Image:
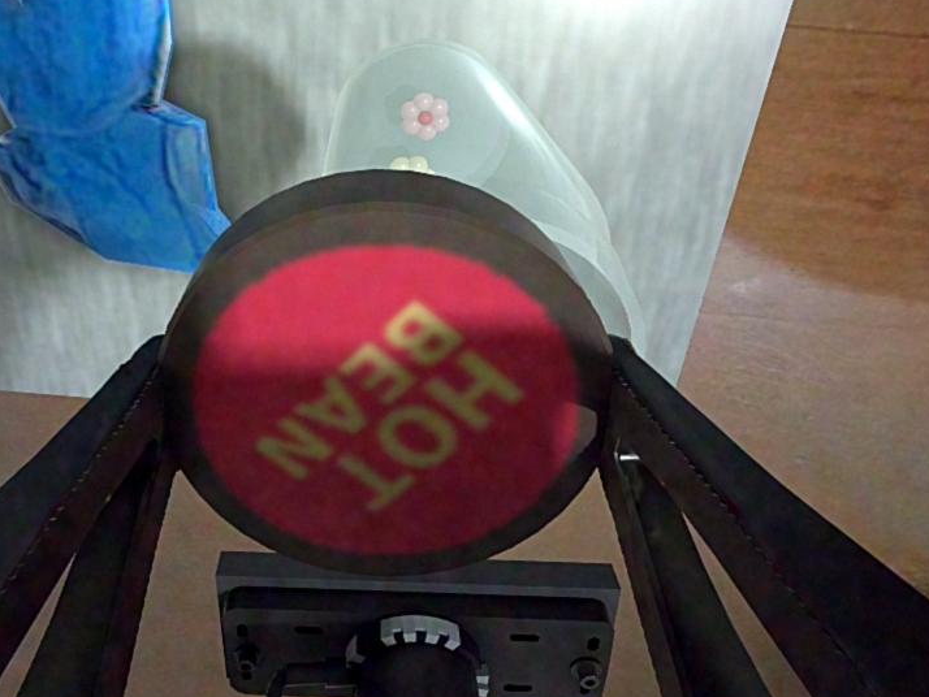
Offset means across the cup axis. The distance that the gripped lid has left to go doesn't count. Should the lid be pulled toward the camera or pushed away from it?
pushed
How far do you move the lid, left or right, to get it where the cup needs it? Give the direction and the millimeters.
17.3 mm right
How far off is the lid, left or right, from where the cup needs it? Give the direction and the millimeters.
17.3 mm left
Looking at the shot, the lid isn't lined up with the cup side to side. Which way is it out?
Left
